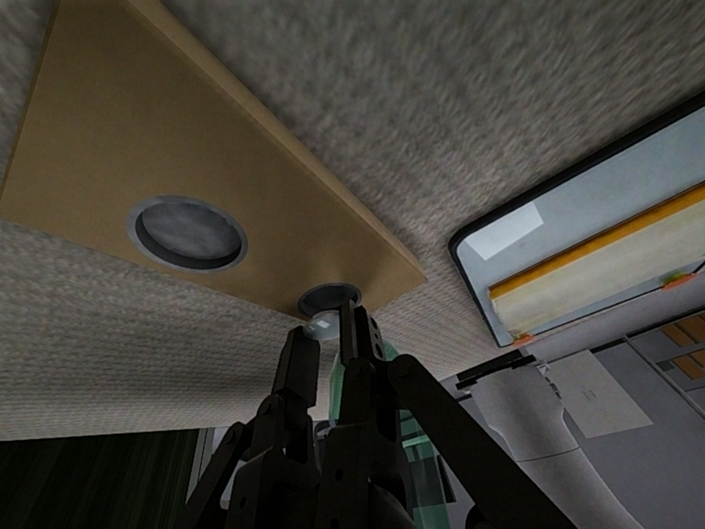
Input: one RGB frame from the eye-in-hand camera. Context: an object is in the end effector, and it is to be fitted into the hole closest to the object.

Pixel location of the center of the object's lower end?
[327, 318]
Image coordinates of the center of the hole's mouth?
[330, 302]
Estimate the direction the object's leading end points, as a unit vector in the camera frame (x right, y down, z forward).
[-0.22, -0.75, 0.63]
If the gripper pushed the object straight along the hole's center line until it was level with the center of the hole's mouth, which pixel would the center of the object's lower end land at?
[325, 305]
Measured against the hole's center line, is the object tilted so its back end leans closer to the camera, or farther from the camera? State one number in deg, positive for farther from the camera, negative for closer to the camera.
+2
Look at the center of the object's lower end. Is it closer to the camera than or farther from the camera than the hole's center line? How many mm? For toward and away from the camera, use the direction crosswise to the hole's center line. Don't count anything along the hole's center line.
2.1 mm farther
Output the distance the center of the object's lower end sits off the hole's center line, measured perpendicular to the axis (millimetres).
3.8
